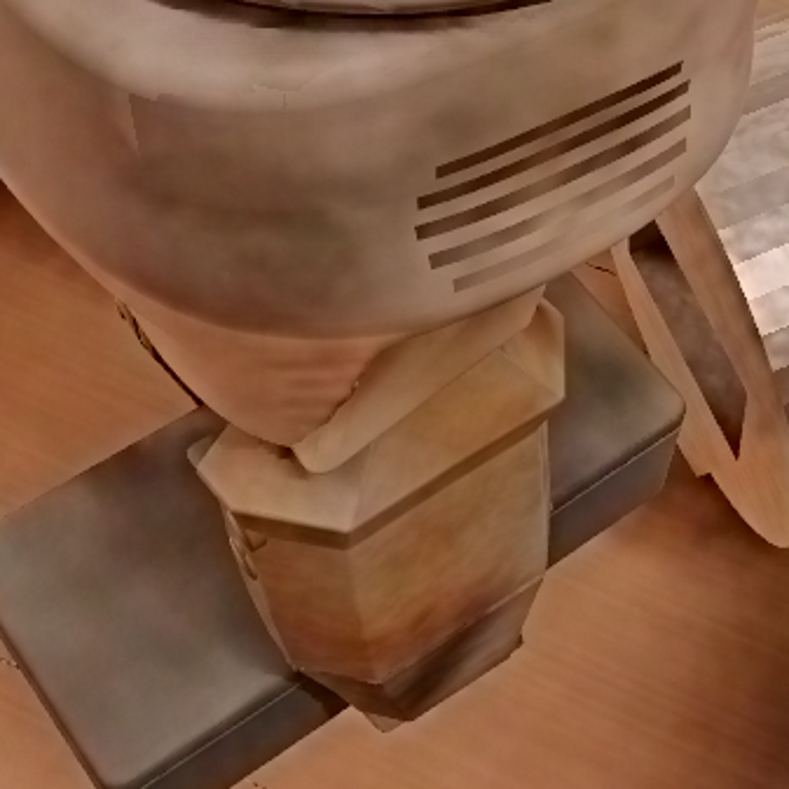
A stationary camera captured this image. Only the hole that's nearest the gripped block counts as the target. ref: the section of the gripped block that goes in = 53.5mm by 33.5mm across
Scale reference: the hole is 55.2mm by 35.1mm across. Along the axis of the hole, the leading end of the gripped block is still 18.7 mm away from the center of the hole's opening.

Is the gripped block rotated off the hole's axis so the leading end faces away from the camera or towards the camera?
Away
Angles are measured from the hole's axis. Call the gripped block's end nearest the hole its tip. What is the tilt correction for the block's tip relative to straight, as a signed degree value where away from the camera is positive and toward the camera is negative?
-15°
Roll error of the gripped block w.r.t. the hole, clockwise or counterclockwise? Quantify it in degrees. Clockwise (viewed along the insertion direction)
Counterclockwise, 1 deg
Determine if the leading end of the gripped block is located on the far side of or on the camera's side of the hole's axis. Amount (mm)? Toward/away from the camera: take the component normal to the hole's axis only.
Unclear from this view: somewhere between 5 mm to the camera's side and 6 mm to the far side. A closer look or another angle would help.
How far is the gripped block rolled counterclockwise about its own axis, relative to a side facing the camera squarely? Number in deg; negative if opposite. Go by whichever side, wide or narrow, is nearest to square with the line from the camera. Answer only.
23
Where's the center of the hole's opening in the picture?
[683, 317]
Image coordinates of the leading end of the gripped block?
[600, 352]
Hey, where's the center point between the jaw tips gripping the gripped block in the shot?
[338, 524]
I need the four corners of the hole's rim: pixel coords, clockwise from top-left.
[627, 167], [747, 393], [737, 463], [628, 252]
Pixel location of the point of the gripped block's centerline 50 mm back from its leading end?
[396, 480]
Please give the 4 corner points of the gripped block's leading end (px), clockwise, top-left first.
[530, 220], [693, 401], [668, 481], [519, 310]
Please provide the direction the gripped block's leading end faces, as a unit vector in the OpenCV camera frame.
[0.77, -0.48, 0.42]
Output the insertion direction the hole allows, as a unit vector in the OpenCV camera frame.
[0.91, -0.37, 0.19]
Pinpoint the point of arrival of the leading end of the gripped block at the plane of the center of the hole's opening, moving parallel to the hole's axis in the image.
[683, 319]
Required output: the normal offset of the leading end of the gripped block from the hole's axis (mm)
1 mm
